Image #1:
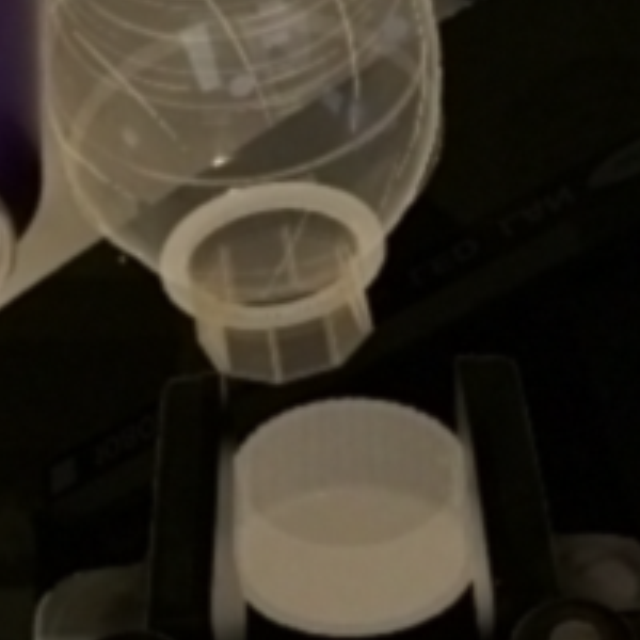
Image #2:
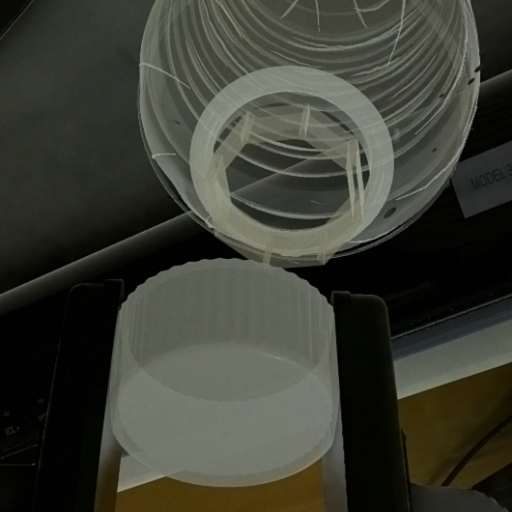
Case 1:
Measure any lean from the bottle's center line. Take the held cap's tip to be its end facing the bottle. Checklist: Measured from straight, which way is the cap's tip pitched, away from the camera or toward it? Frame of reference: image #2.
The tip is pitched 13° toward the camera.
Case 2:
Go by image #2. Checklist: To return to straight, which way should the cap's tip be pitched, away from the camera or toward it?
The tip should be pitched 13° away from the camera.
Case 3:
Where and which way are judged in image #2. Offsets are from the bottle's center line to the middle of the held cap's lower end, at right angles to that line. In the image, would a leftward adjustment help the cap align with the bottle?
No
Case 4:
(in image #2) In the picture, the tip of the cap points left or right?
left
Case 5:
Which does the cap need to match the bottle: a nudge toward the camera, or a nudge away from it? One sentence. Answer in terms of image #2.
It needs a nudge toward the camera.
